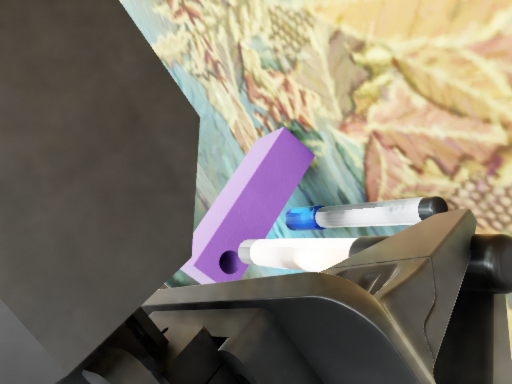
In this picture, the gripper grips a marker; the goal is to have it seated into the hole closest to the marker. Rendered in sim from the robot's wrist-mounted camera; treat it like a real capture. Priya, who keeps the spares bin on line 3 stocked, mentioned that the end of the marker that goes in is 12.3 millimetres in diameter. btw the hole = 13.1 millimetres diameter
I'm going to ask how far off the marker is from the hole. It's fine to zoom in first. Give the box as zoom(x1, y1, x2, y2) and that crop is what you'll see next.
zoom(170, 190, 310, 330)
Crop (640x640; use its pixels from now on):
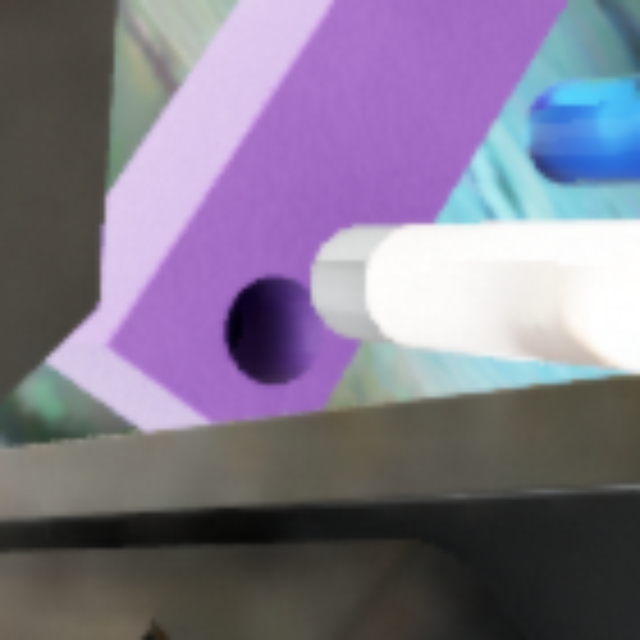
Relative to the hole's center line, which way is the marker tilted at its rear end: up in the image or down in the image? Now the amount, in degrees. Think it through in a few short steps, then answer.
Leading end at [353, 282]
50 mm back along its center line: [610, 294]
If it were straight, that would be at [613, 284]
The difference has a component of 9.9 px down in the image
At about 11.93 px/mm, that's 9.9 / 11.93 = 0.8 mm
Its rear end leans asin(0.8 / 50) = 1° that way, so its leading end points up in the image
Answer: 1 degree down
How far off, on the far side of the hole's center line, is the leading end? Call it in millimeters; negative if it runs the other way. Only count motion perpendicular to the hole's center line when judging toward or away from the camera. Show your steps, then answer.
Leading end at [353, 282], hole at [275, 330]
Gap along the axis ≈ 32.5 mm
Pushed straight in, it lands at [235, 281]
Its miss has a component of 41.7 px closer to the camera
Scale that way ≈ 7.58 px/mm
Offset = 41.7 / 7.58 = 5.5 mm
Answer: -5.5
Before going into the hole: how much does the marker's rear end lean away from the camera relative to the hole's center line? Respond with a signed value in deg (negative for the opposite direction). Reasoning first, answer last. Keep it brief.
Leading end at [353, 282]
50 mm back along its center line: [610, 294]
If it were straight, that would be at [613, 284]
The difference has a component of 2.7 px closer to the camera
At about 9.93 px/mm, that's 2.7 / 9.93 = 0.3 mm
Its rear end leans asin(0.3 / 50) = 0° that way
Answer: 0
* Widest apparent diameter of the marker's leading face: 109 px
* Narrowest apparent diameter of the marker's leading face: 97 px
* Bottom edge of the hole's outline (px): [272, 385]
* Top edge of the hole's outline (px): [277, 275]
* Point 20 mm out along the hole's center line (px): [346, 334]
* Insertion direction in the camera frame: [-0.46, 0.12, 0.88]
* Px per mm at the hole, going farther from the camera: 7.5
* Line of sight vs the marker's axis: 26 degrees
